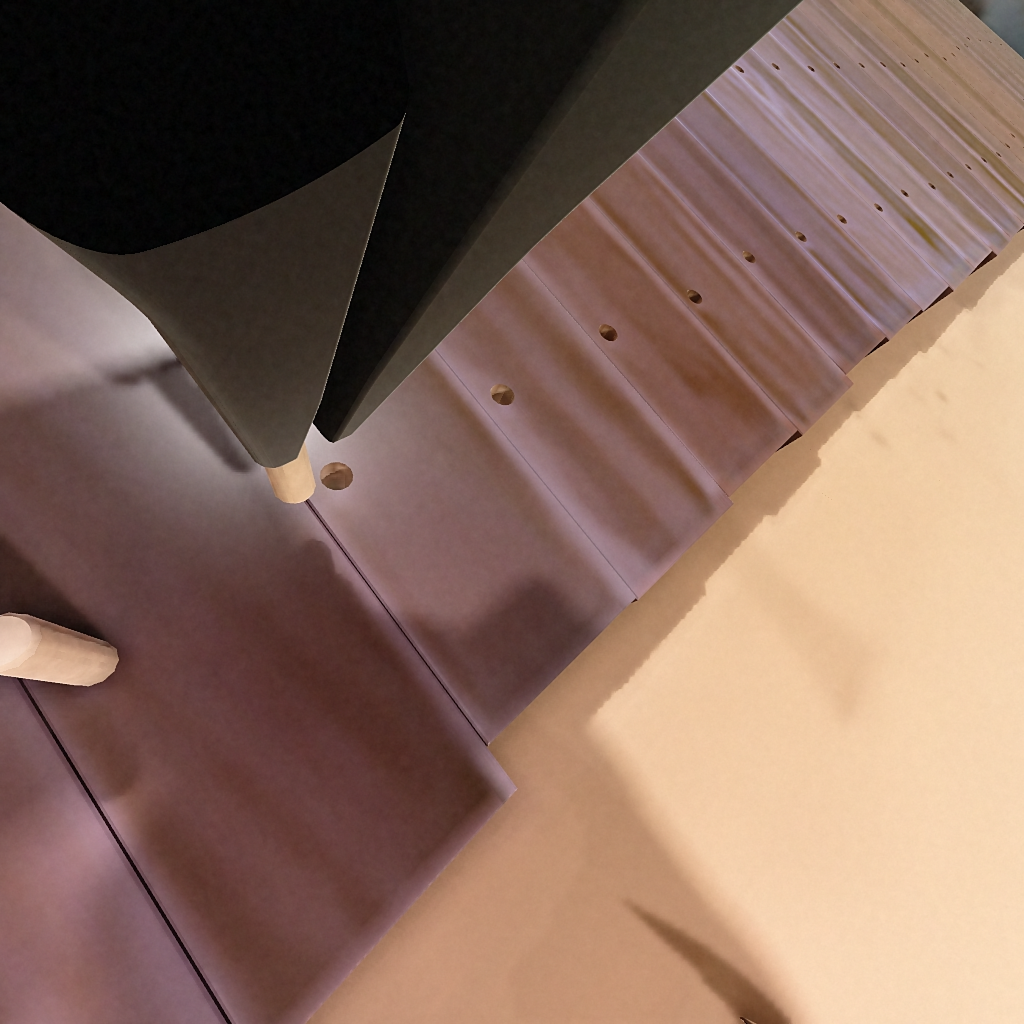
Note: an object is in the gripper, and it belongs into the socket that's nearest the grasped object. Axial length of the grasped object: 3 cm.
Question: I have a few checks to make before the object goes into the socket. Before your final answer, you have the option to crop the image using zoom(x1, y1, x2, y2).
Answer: zoom(230, 410, 440, 620)
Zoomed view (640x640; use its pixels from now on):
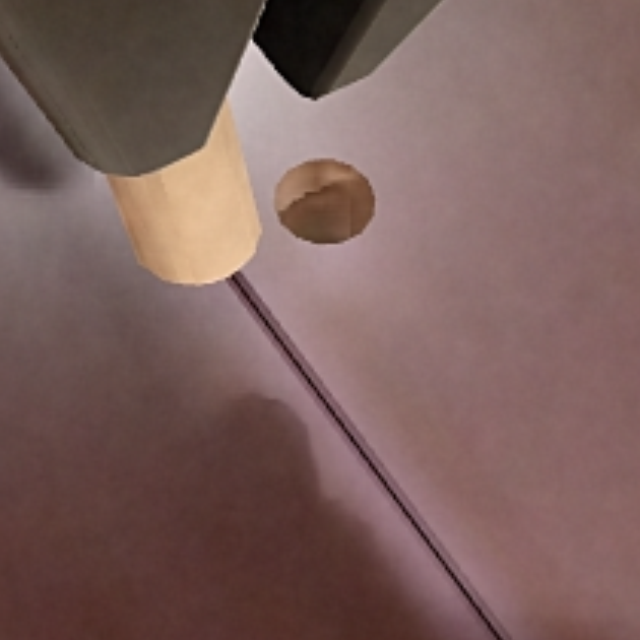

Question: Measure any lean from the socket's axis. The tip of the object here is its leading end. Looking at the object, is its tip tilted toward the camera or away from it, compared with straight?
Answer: toward

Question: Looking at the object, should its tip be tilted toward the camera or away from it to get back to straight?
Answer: away

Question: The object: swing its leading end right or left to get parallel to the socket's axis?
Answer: Left

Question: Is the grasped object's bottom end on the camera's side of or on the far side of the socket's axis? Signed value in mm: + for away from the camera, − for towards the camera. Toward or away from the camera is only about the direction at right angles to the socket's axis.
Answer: -6.9

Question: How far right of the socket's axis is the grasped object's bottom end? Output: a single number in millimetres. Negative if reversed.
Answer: -6.1

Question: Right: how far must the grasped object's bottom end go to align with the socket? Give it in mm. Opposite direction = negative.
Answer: 6.1
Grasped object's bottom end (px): [200, 245]
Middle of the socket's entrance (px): [325, 201]
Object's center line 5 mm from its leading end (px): [178, 176]
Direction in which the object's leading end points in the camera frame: [-0.17, 0.58, 0.80]
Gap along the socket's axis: 9.6 mm
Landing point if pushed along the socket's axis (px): [213, 321]
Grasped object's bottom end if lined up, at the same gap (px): [325, 116]
